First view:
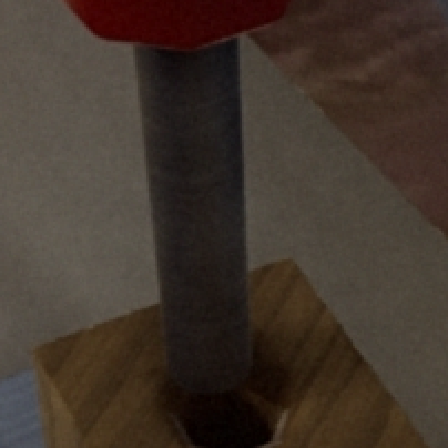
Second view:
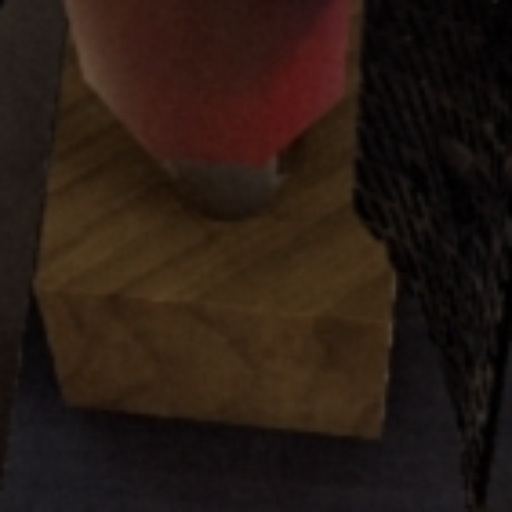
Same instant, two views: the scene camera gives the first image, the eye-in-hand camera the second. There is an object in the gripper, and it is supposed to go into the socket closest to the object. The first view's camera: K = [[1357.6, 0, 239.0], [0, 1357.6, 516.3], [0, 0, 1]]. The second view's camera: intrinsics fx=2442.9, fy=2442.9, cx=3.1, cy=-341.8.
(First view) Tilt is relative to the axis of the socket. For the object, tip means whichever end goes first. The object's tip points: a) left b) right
b
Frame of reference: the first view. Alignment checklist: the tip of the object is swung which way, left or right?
right
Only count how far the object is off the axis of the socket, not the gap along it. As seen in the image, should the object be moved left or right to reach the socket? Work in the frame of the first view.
Right
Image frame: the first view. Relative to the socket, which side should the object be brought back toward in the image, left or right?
Right
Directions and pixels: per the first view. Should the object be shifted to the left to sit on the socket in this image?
No
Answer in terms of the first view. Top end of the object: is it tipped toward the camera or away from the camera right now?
away
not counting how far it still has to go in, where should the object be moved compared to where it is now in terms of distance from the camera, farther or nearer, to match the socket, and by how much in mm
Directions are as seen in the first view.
nearer, 3.2 mm
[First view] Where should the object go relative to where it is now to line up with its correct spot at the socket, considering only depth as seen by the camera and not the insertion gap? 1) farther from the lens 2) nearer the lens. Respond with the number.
2
